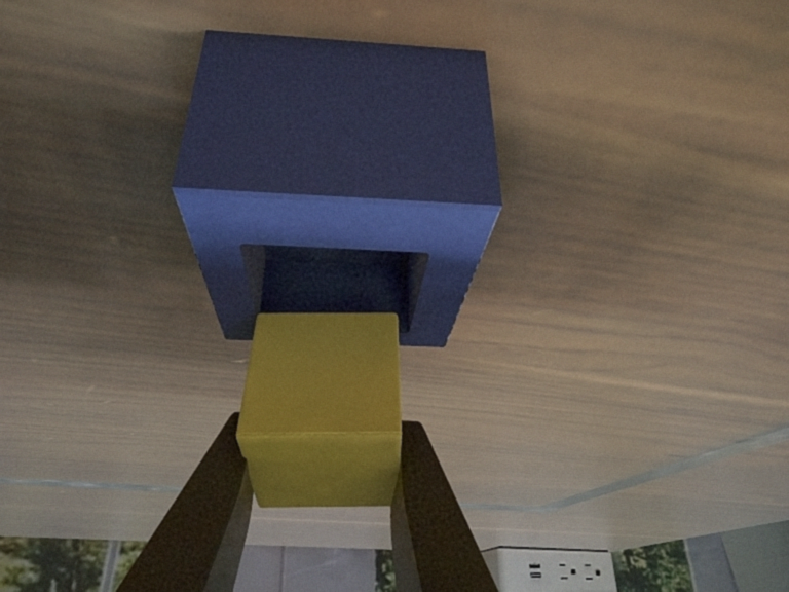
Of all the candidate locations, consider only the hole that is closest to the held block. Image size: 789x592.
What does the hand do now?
Tilt the held block's rear end 14.4° to the far side, pivoting on its leading end. Turn it 3.9° clockwise, as seen from its rear end. Move the held block 17.4 mm to the near side. Then push it straight in.
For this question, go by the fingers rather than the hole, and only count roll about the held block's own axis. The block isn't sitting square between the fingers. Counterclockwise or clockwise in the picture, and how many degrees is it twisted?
Counterclockwise, 5.2°
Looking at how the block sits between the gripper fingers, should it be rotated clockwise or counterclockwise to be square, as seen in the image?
Clockwise
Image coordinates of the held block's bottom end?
(331, 354)
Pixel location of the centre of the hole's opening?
(335, 294)
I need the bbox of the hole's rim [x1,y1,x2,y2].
[239, 243, 430, 333]
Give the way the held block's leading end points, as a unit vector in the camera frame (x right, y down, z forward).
[-0.02, -0.73, 0.69]
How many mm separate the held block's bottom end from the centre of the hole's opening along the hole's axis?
3.4 mm
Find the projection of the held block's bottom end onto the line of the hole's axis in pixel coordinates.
(334, 312)
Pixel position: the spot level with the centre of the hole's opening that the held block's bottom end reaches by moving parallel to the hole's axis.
(332, 338)
